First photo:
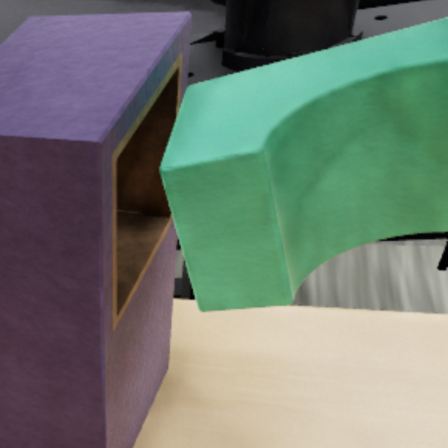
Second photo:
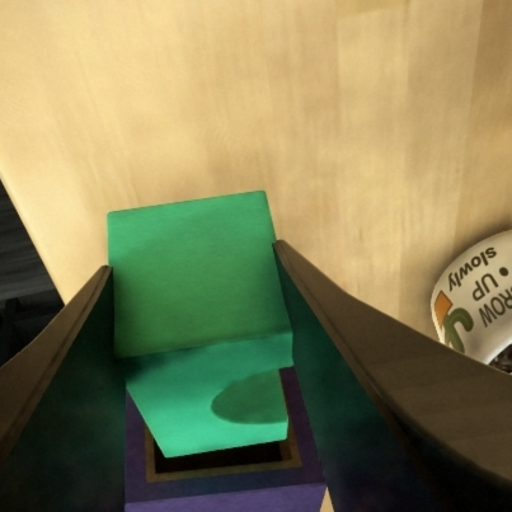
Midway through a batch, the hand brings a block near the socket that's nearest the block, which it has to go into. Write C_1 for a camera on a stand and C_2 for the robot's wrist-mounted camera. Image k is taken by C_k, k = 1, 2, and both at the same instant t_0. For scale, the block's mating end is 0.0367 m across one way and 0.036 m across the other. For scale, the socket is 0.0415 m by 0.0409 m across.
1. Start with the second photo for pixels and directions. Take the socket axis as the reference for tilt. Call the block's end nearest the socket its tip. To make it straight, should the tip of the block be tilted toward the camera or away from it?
The tip should be tilted 16° toward the camera.

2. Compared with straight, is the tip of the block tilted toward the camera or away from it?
The tip is tilted 16° away from the camera.

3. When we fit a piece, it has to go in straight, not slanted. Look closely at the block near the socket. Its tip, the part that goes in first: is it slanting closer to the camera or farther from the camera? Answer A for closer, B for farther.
B

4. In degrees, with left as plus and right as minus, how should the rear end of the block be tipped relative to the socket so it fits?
-5°

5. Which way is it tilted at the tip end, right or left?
right
